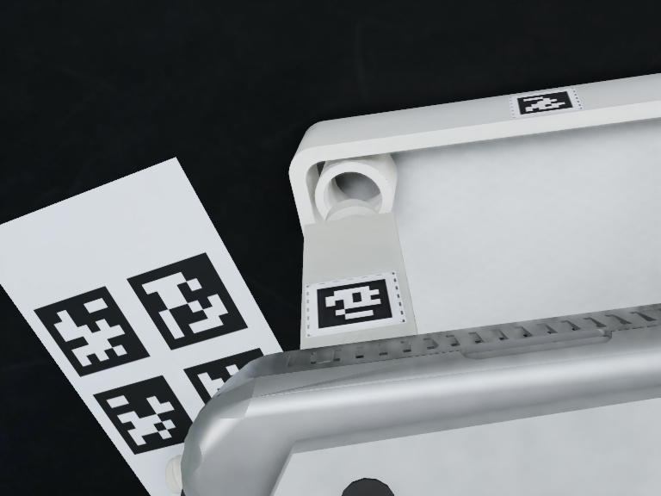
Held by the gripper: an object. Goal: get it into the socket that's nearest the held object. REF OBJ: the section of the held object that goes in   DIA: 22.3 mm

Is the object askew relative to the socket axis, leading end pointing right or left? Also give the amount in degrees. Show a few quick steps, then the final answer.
Leading end at (352, 222)
50 mm back along its center line: (358, 294)
If it were straight, that would be at (333, 296)
The difference has a component of 24.0 px right
At about 3.2 px/mm, that's 24.0 / 3.2 = 7.5 mm
Its back end leans asin(7.5 / 50) = 9° that way, so its leading end points left
So: Left, 9°
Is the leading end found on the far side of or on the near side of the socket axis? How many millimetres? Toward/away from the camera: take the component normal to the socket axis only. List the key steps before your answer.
Leading end at (352, 222), socket at (352, 198)
Gap along the axis ≈ 36.4 mm
Pushed straight in, it lands at (362, 181)
Its miss has a component of 19.1 px to the near side
Scale that way ≈ 2.19 px/mm
Offset = 19.1 / 2.19 = 8.7 mm
So: Near side, 8.7 mm
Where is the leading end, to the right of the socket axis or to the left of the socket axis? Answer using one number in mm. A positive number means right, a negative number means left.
2.2
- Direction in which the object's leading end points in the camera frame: [-0.01, -0.48, 0.88]
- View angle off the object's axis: 27°
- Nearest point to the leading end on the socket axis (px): (341, 240)
